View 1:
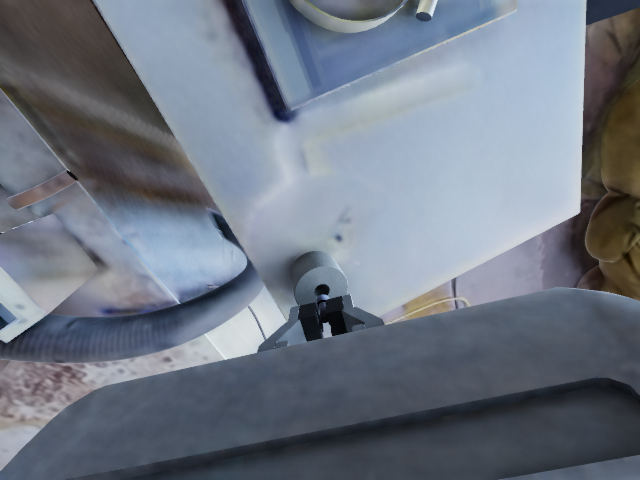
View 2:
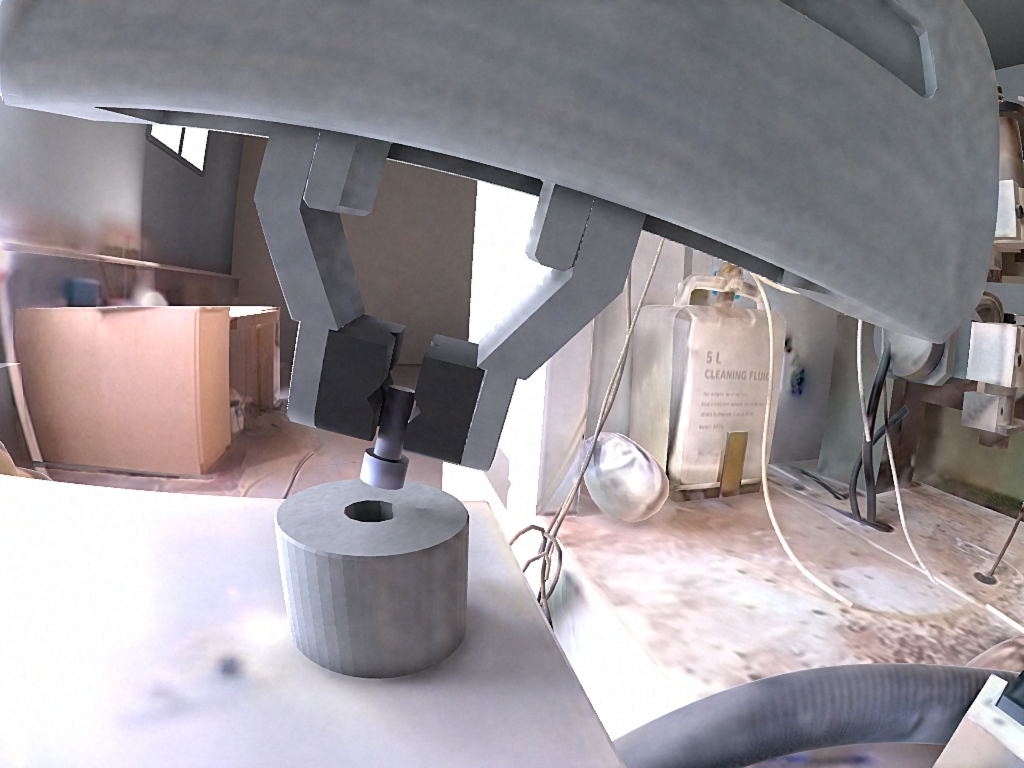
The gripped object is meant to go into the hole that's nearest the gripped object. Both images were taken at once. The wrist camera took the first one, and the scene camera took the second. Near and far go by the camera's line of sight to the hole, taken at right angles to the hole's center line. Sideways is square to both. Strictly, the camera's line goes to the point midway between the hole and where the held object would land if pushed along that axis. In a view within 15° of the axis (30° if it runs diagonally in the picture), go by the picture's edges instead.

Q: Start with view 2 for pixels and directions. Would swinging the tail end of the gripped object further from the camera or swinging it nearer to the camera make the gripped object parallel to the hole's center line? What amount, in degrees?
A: 1° nearer
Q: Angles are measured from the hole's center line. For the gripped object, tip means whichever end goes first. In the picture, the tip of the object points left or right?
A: left
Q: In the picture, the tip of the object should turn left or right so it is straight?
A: right
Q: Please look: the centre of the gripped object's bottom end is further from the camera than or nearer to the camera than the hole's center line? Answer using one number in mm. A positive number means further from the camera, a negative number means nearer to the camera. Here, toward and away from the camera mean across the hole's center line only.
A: +3
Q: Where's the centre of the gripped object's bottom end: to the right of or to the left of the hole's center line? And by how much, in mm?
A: 2 mm right
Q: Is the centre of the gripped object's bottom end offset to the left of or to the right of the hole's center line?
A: Right
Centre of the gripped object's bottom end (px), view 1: (322, 299)
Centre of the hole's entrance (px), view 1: (322, 291)
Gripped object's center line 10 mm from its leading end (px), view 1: (323, 311)
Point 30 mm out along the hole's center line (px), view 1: (336, 321)
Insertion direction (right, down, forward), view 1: [-0.23, -0.34, 0.91]
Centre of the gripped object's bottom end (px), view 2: (381, 481)
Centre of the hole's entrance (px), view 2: (371, 510)
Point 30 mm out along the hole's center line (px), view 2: (371, 335)
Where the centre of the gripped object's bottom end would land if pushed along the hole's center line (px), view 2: (382, 504)
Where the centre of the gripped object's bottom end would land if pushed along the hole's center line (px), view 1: (321, 295)
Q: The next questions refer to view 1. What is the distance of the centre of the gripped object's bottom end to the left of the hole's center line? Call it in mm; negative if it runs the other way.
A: +2
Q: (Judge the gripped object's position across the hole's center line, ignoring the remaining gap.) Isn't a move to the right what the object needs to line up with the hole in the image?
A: Yes
